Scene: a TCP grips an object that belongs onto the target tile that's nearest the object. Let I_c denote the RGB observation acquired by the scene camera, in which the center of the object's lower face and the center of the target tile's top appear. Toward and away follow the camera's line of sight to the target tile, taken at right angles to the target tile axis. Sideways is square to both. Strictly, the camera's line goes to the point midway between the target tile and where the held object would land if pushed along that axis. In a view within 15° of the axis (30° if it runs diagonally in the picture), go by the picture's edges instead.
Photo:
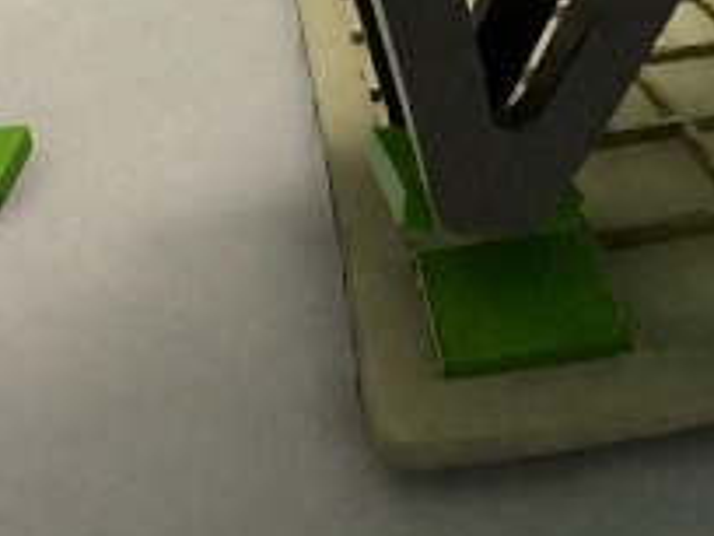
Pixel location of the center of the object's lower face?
(467, 193)

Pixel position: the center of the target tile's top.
(517, 291)

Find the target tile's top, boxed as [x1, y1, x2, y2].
[414, 227, 630, 365]

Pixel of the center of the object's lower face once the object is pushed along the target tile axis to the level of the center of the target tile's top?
(467, 247)

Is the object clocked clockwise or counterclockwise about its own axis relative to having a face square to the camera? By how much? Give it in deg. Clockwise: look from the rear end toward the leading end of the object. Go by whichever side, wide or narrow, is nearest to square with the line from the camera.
19° counterclockwise

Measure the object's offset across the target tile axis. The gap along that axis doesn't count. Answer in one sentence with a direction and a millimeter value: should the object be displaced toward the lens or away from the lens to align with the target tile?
It should be displaced 10.3 mm toward the lens.

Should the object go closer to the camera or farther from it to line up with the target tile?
Closer

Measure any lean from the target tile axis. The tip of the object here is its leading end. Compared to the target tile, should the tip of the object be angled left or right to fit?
Right.

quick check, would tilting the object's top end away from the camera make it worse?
yes

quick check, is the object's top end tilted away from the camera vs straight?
yes
